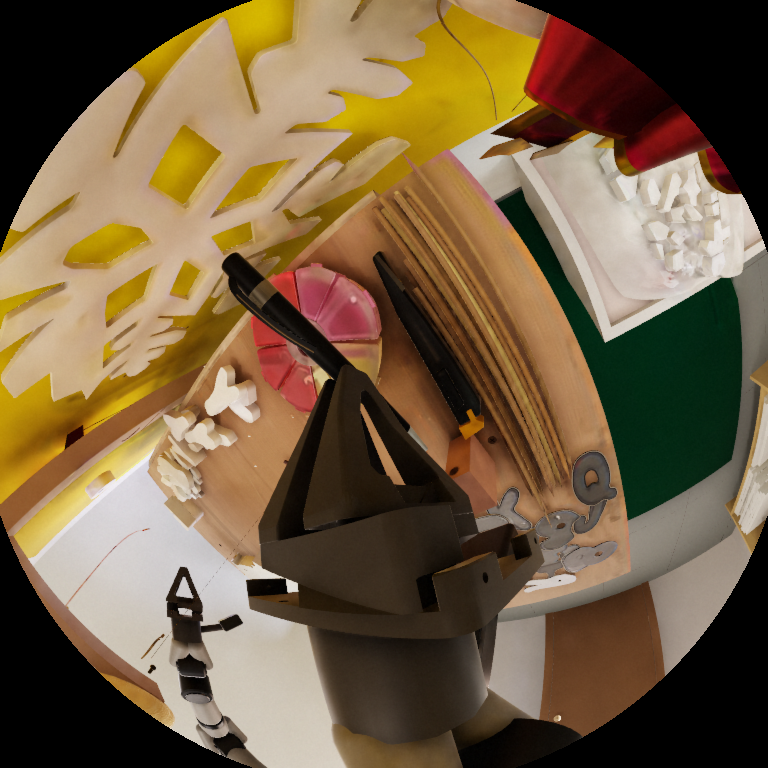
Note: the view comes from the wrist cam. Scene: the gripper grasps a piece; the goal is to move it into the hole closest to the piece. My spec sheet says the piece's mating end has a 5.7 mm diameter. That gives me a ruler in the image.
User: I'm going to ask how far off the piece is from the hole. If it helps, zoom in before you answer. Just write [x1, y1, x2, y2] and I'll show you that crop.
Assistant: [380, 400, 480, 500]
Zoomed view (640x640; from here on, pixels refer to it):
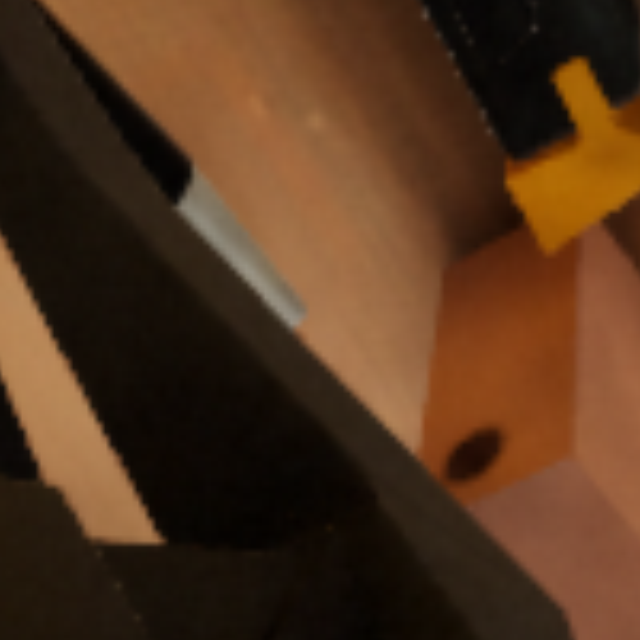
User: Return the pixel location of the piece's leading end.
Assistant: [299, 322]
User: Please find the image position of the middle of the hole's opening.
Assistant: [473, 455]
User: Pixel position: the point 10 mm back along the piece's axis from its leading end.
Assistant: [231, 260]
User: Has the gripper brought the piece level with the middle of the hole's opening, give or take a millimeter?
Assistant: no
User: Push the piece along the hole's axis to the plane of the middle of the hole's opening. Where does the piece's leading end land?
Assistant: [449, 494]
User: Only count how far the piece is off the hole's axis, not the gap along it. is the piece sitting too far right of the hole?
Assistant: no
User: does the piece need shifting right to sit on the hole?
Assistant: yes
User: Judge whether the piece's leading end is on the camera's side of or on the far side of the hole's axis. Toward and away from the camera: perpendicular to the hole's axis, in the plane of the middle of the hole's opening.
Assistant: camera's side
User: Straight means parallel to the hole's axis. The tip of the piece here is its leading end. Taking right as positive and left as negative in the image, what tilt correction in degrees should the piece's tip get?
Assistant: -5°
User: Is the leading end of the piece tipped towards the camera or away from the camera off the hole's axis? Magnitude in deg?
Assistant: away, 11°
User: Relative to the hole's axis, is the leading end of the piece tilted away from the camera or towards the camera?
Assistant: away
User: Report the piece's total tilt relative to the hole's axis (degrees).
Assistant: 12°
